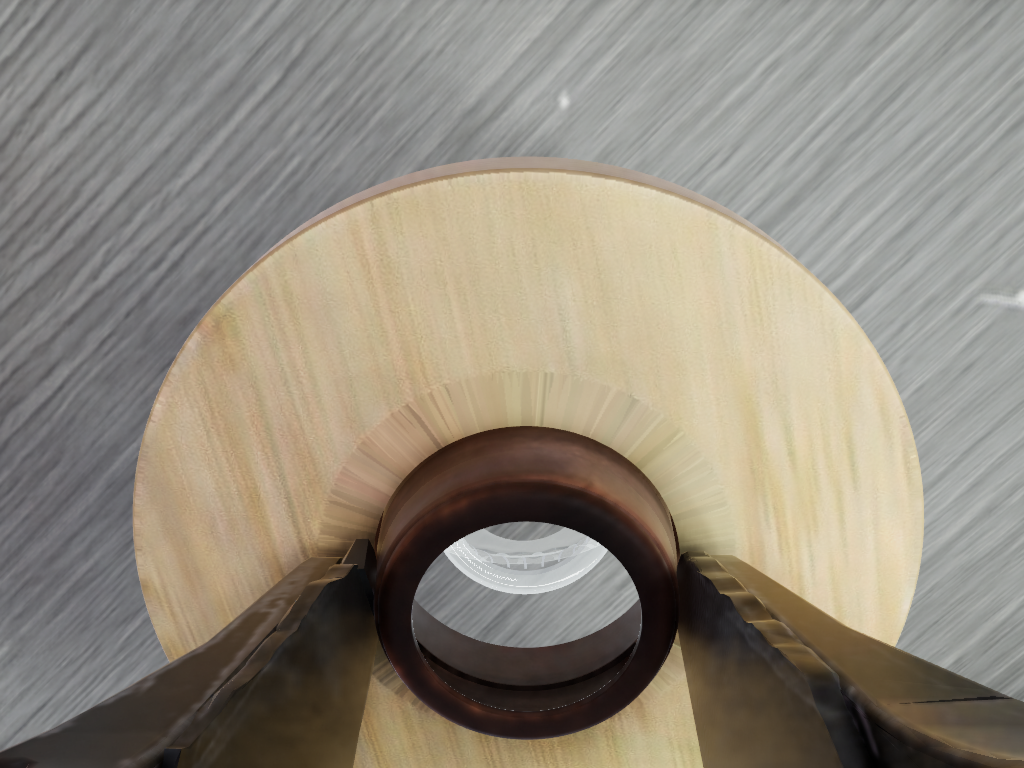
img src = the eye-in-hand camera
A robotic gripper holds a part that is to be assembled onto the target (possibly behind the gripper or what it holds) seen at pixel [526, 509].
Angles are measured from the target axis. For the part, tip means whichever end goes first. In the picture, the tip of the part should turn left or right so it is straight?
left
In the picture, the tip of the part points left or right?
right
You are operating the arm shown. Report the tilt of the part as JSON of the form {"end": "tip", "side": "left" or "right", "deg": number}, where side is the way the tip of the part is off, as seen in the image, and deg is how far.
{"end": "tip", "side": "right", "deg": 1.9}
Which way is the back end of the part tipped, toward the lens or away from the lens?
Away from the lens
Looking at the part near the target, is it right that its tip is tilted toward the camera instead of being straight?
Yes
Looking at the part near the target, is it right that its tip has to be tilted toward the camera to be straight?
No
